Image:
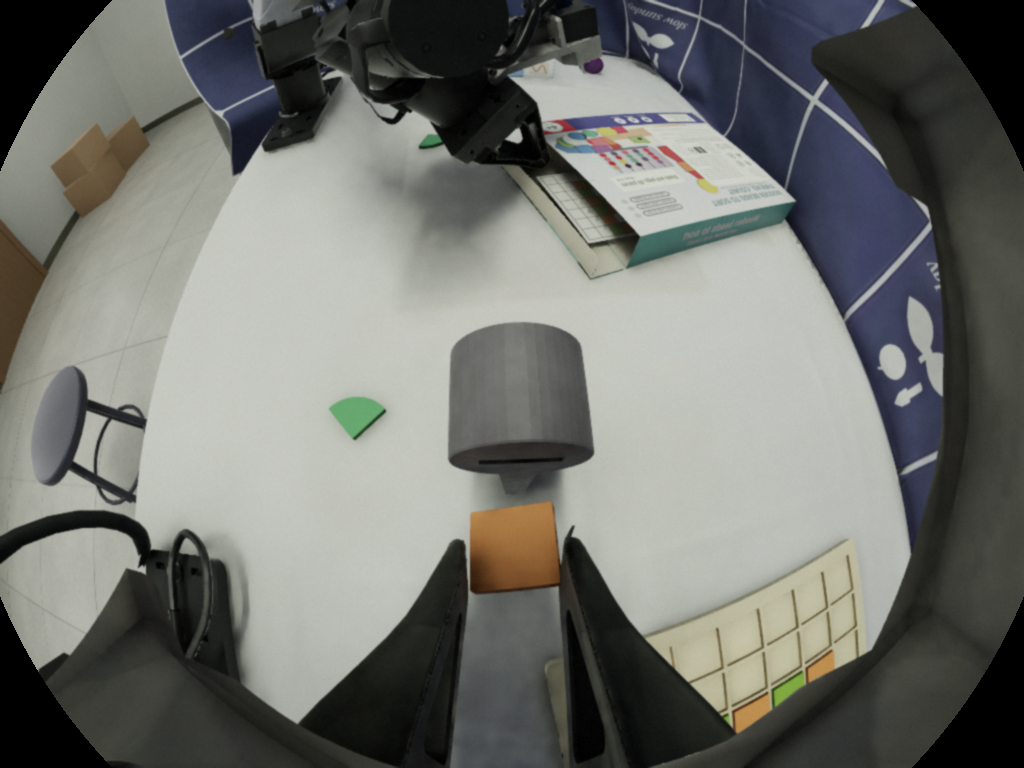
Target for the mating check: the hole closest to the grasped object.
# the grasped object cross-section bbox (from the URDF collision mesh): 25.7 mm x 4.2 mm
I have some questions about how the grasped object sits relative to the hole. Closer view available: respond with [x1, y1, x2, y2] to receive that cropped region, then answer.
[420, 410, 610, 600]
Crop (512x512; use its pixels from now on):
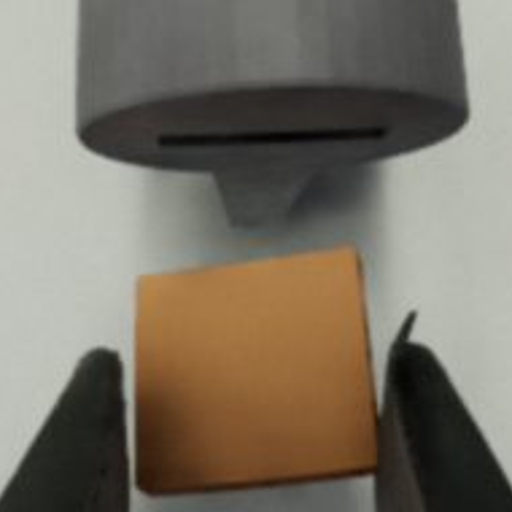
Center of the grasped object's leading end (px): (247, 268)
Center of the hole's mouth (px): (273, 137)
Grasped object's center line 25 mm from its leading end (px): (258, 478)
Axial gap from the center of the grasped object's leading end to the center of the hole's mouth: 15.3 mm
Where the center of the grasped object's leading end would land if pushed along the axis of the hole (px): (242, 139)
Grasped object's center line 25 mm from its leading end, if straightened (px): (256, 483)
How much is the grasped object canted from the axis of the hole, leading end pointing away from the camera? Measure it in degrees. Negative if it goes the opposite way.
20.2
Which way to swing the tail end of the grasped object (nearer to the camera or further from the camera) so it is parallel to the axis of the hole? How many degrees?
Further, 20.2 deg
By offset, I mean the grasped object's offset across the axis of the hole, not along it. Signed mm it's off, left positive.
3.7 mm
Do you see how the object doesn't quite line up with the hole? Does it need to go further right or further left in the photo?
It needs to go further right.
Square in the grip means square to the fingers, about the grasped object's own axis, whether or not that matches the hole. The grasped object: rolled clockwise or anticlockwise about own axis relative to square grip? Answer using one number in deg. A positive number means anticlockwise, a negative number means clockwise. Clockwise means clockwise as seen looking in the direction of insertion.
14.5
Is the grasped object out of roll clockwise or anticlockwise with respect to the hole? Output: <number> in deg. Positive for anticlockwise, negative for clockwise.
14.3
